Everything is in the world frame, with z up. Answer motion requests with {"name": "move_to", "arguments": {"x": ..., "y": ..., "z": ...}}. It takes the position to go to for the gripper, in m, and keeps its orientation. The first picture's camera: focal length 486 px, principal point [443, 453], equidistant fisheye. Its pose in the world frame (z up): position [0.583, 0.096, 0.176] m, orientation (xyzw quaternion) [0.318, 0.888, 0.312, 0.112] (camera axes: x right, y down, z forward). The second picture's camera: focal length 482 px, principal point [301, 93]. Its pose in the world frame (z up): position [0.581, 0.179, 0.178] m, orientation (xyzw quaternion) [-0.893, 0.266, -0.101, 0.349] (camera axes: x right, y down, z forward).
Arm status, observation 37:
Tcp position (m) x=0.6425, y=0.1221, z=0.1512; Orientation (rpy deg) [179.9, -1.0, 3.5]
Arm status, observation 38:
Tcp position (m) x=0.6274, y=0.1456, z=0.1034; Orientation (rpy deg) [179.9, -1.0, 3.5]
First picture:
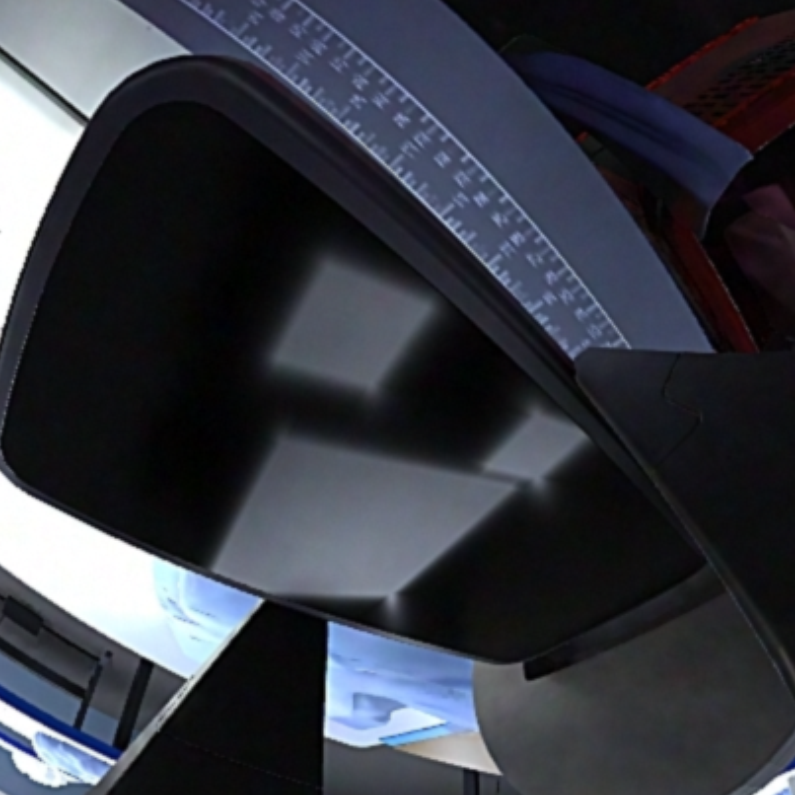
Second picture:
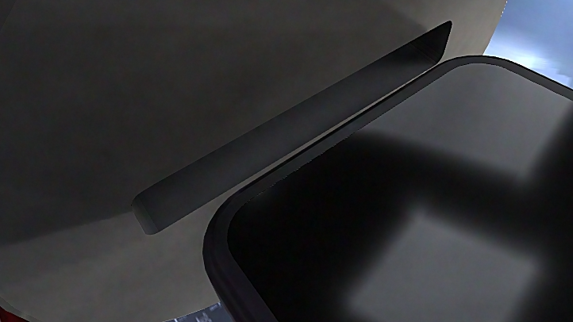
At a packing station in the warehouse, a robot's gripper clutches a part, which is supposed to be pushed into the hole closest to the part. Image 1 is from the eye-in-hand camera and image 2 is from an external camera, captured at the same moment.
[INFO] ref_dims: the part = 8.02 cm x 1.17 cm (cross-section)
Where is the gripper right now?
x=0.6274, y=0.1456, z=0.1034
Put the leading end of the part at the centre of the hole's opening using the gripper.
{"name": "move_to", "arguments": {"x": 0.6233, "y": 0.1513, "z": 0.1074}}
